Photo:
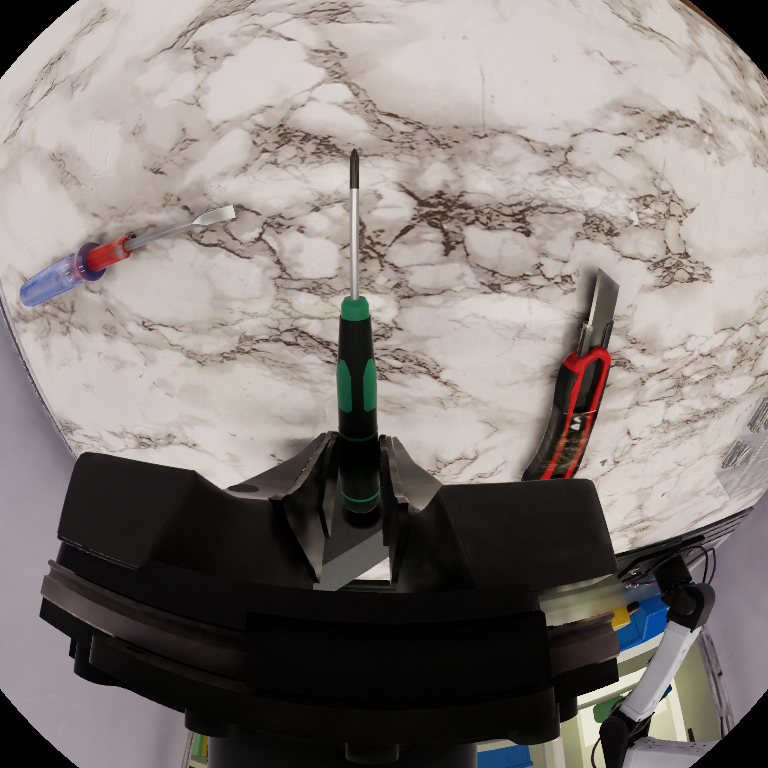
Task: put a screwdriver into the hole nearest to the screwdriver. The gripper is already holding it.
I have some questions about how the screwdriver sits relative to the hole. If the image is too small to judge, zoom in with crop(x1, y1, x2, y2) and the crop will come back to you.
crop(270, 390, 430, 550)
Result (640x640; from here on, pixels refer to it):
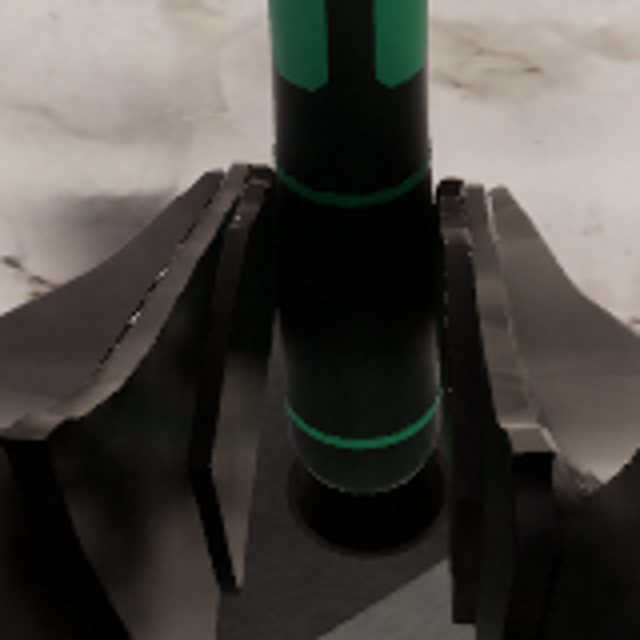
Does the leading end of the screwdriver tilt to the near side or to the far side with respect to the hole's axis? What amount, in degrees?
Near side, 3 degrees
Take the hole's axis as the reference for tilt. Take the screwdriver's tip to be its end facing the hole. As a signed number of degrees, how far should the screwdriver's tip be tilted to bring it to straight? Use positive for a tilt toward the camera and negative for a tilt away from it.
-3°
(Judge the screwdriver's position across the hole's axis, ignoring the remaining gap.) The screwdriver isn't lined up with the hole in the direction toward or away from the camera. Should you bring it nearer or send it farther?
Farther
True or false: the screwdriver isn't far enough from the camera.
True
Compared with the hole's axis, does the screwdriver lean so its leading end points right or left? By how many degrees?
Left, 1 degree
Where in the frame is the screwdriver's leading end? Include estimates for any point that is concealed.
[364, 446]
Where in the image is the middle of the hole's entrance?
[369, 487]
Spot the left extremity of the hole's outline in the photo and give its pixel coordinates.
[294, 492]
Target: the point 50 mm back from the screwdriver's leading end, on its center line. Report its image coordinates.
[351, 139]
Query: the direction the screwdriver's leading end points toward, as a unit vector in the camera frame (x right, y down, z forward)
[-0.02, 0.85, 0.52]
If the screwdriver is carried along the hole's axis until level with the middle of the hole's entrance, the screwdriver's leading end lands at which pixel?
[368, 498]
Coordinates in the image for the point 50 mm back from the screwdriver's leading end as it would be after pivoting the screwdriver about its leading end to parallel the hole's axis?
[344, 155]
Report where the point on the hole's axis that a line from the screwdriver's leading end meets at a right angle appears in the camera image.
[366, 435]
